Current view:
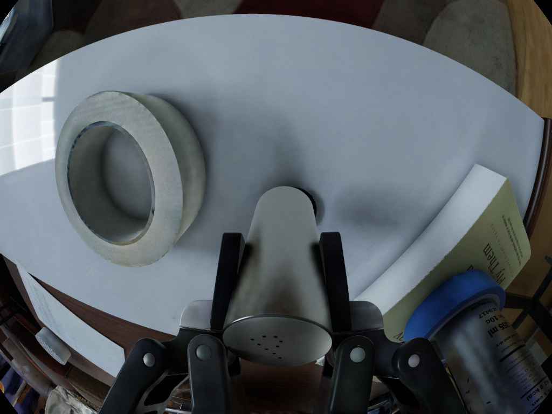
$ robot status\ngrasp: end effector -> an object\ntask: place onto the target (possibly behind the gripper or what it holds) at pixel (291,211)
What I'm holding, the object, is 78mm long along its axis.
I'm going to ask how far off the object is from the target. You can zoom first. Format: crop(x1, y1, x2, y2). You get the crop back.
crop(150, 70, 450, 370)
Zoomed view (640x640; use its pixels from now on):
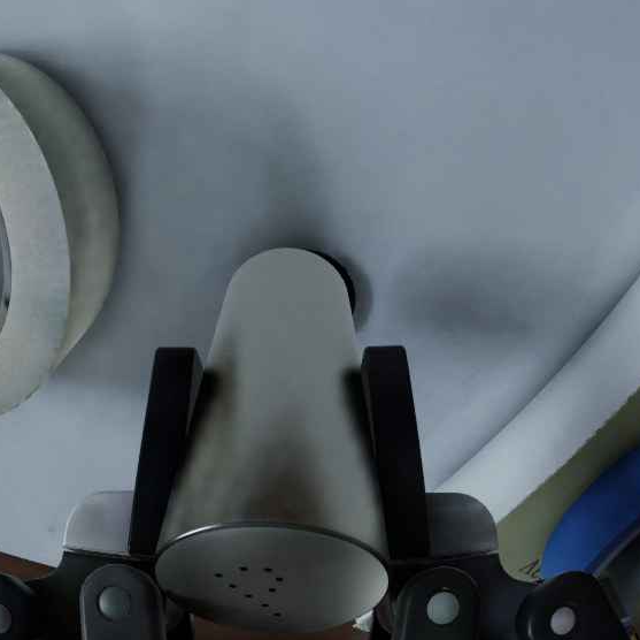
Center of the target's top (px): [302, 301]
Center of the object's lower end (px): [287, 305]
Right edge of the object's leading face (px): [348, 304]
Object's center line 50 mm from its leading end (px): [279, 446]
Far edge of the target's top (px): [302, 349]
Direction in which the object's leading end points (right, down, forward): [0.06, -0.46, 0.89]
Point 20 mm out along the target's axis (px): [303, 329]
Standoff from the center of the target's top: 23 mm
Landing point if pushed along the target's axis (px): [288, 276]
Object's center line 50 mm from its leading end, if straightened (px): [283, 420]
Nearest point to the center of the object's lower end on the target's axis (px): [303, 333]

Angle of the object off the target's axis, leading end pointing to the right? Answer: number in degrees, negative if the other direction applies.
+0.8

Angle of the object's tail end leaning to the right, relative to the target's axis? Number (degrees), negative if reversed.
-0.8

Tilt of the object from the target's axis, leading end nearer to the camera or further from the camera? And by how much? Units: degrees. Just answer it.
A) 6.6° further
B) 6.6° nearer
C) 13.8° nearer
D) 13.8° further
B

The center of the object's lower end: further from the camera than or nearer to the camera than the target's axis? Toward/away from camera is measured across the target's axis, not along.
Nearer

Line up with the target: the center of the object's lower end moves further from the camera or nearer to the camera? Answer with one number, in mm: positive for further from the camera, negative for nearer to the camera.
+8
